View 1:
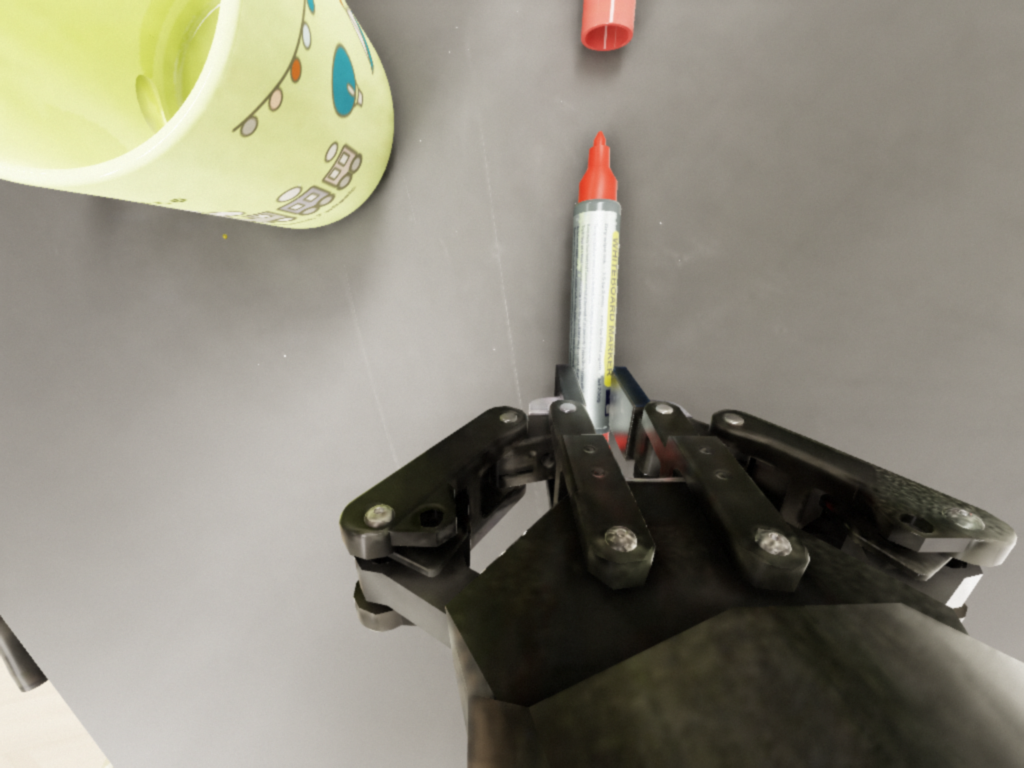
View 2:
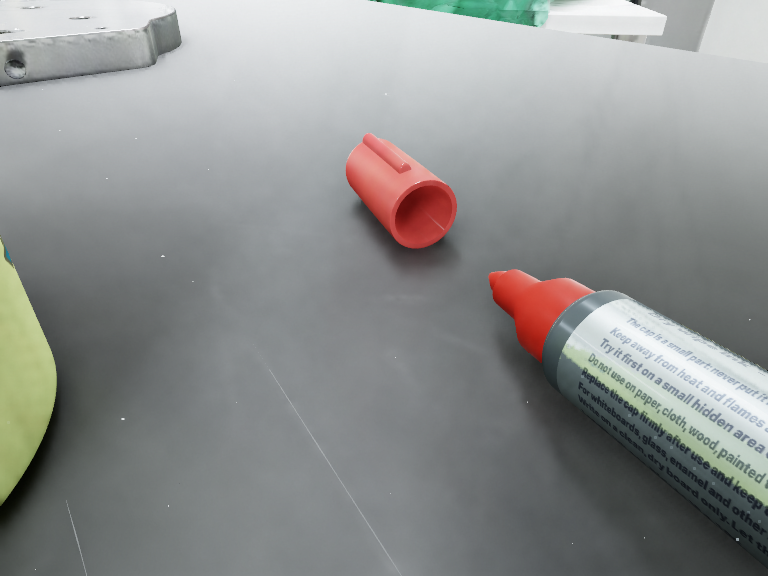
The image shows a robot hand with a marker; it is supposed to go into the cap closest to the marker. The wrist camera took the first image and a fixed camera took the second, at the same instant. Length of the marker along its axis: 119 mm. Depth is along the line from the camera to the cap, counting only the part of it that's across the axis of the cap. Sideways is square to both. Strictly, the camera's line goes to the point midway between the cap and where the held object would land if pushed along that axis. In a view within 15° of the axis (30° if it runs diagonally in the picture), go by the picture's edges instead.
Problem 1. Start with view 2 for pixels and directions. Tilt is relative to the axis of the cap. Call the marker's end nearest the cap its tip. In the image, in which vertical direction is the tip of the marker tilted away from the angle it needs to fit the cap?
Down

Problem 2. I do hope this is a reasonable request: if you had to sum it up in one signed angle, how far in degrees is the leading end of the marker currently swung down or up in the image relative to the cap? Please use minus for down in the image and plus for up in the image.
-6°

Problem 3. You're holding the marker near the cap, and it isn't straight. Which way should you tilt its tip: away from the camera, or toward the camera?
toward

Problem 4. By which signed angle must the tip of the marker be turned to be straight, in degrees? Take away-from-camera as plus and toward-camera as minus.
-5°

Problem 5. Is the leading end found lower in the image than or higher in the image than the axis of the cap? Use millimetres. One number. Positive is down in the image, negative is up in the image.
-0.5
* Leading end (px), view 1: [600, 131]
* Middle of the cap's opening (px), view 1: [606, 38]
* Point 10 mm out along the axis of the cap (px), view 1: [604, 71]
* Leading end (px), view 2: [490, 275]
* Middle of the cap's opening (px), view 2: [424, 215]
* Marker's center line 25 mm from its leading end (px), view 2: [579, 335]
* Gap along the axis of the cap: 29.4 mm
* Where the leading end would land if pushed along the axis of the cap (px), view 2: [425, 213]
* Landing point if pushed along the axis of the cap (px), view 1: [607, 37]

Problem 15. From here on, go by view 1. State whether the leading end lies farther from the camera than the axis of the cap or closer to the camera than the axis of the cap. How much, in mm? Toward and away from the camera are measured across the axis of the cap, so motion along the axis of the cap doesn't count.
0.5 mm closer
